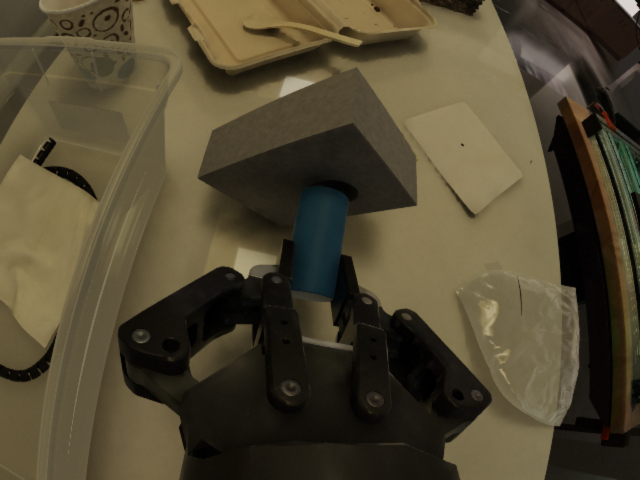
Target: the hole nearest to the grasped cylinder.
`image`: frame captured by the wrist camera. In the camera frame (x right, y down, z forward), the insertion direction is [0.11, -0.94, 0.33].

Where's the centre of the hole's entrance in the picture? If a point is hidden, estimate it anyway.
(333, 192)

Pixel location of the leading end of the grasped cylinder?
(324, 197)

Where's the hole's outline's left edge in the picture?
(309, 189)

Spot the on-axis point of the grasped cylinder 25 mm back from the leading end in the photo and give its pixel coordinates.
(318, 237)

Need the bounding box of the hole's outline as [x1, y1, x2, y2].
[309, 180, 358, 203]

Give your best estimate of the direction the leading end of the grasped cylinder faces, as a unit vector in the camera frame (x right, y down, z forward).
[0.16, -0.93, 0.32]

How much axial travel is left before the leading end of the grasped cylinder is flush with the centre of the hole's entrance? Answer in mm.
6 mm

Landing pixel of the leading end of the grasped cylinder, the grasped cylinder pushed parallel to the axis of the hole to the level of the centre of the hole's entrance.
(325, 188)

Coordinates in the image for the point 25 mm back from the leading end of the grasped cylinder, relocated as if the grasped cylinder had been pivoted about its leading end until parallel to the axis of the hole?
(320, 237)

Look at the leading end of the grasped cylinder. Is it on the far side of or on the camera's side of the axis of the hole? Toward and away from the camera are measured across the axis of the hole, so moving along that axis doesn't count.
camera's side

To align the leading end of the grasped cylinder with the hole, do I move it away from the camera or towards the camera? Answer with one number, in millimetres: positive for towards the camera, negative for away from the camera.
-4

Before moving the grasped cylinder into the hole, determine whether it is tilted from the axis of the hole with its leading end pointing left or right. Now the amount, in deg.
3 deg right

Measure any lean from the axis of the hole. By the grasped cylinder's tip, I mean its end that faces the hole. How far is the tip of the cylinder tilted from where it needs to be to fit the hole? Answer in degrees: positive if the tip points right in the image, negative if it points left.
+3°

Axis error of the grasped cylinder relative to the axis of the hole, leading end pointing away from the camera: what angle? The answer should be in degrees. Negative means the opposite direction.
0

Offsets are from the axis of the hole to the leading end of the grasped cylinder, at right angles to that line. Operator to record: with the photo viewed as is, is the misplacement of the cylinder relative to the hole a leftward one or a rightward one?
Leftward

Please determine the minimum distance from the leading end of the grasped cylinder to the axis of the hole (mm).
7
